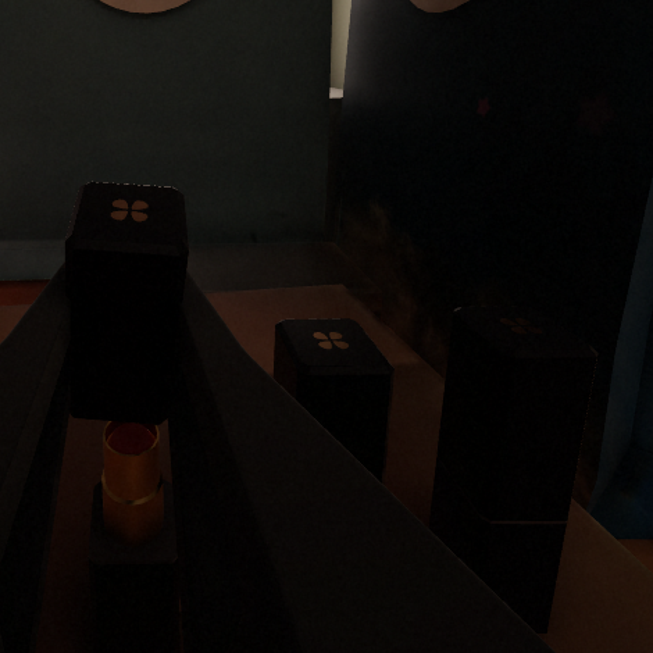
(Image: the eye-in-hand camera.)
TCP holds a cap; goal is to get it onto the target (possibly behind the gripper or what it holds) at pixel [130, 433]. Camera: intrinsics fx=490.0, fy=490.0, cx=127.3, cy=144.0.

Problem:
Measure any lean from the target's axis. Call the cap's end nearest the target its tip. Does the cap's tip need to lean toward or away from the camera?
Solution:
It needs to lean toward the camera.
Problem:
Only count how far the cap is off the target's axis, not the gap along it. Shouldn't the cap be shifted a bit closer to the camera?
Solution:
No
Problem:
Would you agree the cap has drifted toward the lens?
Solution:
Yes
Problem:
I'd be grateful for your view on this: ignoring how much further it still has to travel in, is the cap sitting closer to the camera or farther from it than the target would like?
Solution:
closer
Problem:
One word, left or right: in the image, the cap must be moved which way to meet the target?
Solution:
right
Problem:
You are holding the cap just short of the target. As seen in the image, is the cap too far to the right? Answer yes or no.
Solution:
No
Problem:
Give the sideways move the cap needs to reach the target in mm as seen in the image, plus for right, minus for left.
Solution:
+2.1 mm
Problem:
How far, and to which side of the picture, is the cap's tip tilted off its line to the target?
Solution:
3.8° to the left
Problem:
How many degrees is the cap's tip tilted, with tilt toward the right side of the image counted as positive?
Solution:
-3.8°
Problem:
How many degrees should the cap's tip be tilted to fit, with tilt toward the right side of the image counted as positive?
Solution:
3.8°
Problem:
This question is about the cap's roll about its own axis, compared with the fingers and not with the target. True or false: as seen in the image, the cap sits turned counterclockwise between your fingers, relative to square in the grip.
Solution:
False
